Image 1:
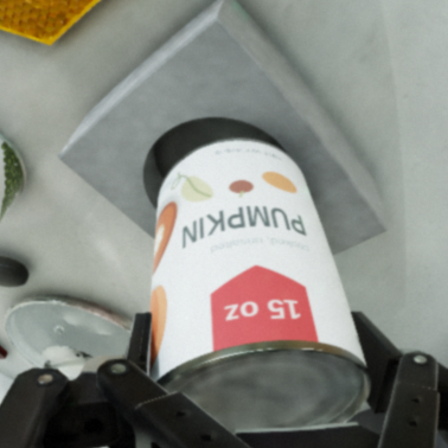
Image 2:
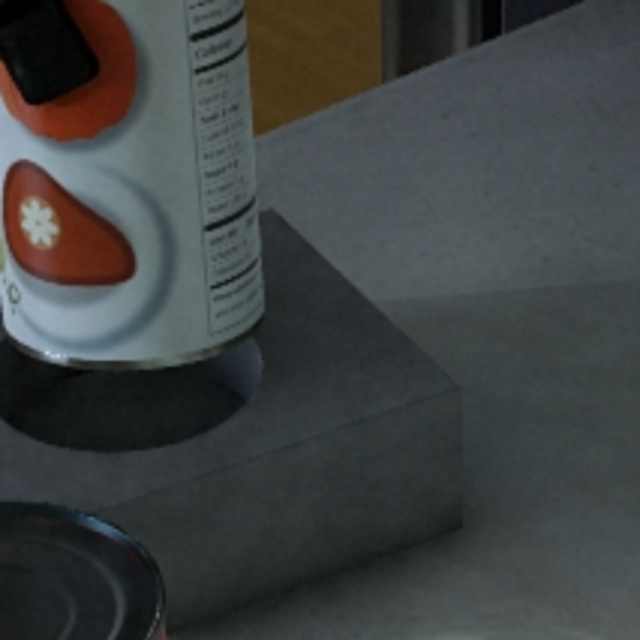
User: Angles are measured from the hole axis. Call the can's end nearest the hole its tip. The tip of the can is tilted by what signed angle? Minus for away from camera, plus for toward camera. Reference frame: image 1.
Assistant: -4°
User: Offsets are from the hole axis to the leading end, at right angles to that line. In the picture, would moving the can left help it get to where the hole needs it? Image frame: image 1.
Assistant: Yes
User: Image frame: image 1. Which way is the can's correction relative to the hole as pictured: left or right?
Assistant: Left
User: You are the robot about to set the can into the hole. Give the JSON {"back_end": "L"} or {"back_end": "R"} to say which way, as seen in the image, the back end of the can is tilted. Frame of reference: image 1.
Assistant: {"back_end": "R"}
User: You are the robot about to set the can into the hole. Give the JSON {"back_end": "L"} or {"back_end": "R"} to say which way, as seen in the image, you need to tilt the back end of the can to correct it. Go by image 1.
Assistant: {"back_end": "L"}
